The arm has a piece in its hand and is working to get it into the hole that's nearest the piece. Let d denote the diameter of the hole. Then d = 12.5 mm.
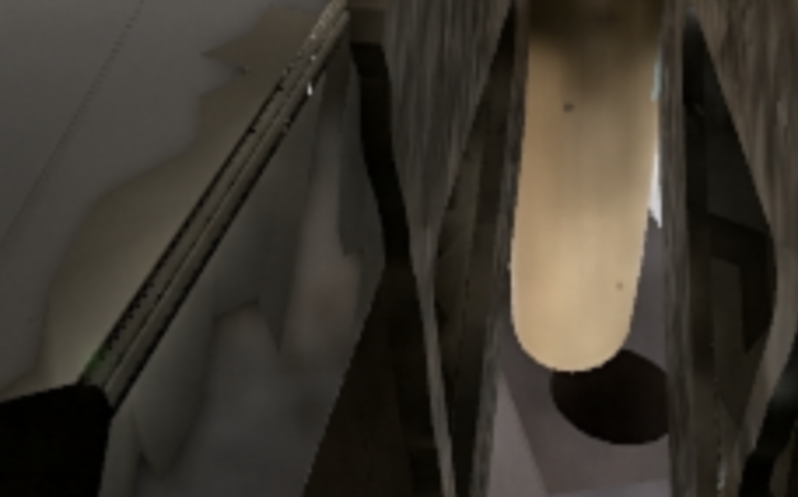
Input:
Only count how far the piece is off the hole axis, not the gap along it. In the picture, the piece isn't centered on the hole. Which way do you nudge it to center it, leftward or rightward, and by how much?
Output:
Rightward, 5 mm

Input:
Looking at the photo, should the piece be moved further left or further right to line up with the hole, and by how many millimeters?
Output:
Further right, 5 mm

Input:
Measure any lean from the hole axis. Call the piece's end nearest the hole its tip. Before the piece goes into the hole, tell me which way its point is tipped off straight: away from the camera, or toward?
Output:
Away

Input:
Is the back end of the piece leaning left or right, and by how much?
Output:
Left, 8°

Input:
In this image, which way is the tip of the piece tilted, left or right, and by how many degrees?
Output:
Right, 8 degrees

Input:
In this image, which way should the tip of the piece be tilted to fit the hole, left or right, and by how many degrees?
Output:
Left, 8 degrees
